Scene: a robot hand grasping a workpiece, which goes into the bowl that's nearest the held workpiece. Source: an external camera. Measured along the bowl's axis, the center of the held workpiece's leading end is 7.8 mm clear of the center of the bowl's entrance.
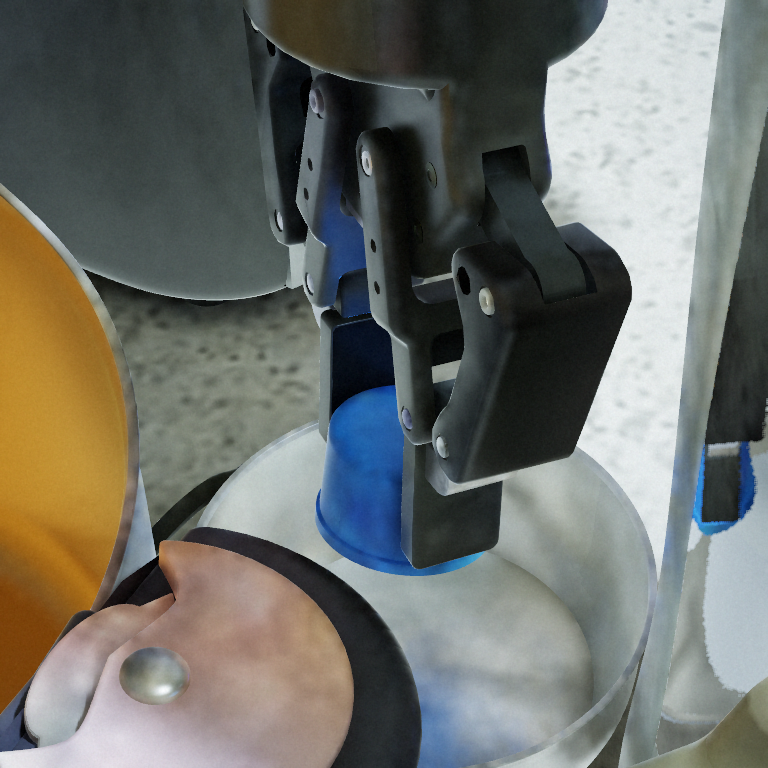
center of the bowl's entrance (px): (419, 574)
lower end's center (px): (404, 520)
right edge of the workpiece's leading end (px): (493, 526)
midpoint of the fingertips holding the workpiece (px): (406, 495)
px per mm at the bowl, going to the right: 4.3
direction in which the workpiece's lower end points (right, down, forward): [-0.09, 0.83, 0.55]
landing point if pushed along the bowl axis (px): (404, 541)
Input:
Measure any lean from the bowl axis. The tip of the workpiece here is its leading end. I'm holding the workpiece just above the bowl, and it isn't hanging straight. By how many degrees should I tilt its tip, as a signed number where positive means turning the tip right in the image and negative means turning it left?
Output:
7°
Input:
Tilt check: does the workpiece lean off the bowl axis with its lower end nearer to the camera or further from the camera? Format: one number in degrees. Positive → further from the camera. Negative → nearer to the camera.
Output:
-13
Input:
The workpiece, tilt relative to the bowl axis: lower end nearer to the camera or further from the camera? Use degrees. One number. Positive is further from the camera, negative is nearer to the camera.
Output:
-13
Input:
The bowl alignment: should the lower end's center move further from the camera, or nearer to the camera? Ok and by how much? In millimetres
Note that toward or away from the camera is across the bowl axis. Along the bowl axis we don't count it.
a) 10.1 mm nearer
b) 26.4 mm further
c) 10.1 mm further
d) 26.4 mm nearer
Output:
a
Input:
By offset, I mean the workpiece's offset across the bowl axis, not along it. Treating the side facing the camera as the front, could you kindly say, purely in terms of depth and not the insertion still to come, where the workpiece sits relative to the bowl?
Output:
Behind it
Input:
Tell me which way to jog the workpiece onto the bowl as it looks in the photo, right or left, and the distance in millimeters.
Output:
Right, 3.2 millimeters
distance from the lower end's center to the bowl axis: 10.6 mm
